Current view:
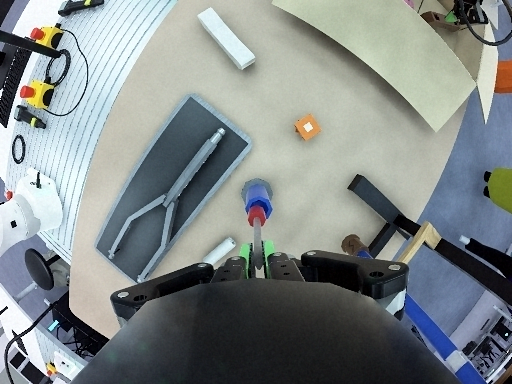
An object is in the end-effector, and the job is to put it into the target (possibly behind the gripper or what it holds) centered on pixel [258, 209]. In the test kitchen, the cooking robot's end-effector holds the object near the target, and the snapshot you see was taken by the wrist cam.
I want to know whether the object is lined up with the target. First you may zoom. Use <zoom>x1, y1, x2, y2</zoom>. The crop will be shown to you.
<zoom>200, 170, 300, 270</zoom>
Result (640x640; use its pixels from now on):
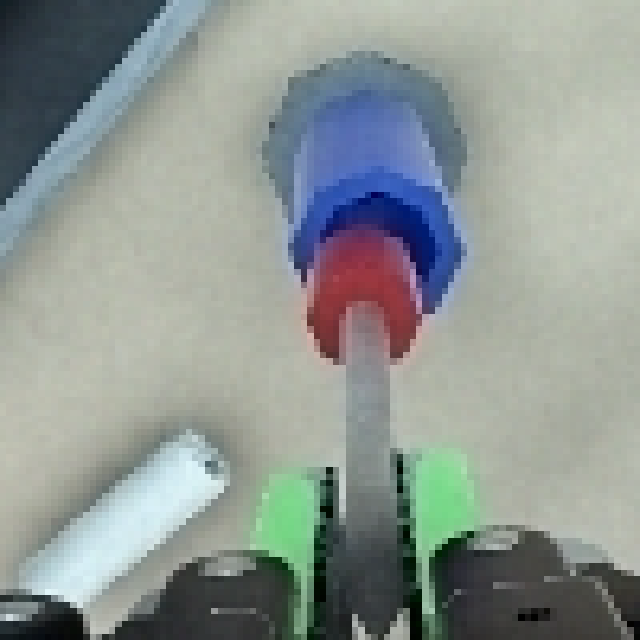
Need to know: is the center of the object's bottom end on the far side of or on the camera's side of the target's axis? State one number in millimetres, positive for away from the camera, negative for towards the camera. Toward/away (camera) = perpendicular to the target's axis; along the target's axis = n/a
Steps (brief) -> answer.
Leading end at (362, 276), target at (376, 252)
Gap along the axis ≈ 8.7 mm
Pushed straight in, it lands at (361, 261)
Its miss has a component of 7.7 px away from the camera
Scale that way ≈ 5.18 px/mm
Offset = 7.7 / 5.18 = 1.5 mm
=> 1.5
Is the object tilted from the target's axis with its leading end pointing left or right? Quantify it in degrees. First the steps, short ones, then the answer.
Leading end at (362, 276)
50 mm back along its center line: (367, 395)
If it were straight, that would be at (371, 382)
The difference has a component of 4.9 px left
At about 6.9 px/mm, that's 4.9 / 6.9 = 0.7 mm
Its rear end leans asin(0.7 / 50) = 1° that way, so its leading end points right
=> 1° right
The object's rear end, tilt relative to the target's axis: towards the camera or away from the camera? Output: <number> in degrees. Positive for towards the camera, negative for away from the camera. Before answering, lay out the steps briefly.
If it were straight, the object would be seen about 18° from end-on
It's seen about 20° from end-on
Its rear end leans 20 - 18 = 2° away from the camera, so its leading end points towards the camera
=> -2
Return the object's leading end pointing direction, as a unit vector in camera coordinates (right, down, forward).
[-0.01, -0.26, 0.97]
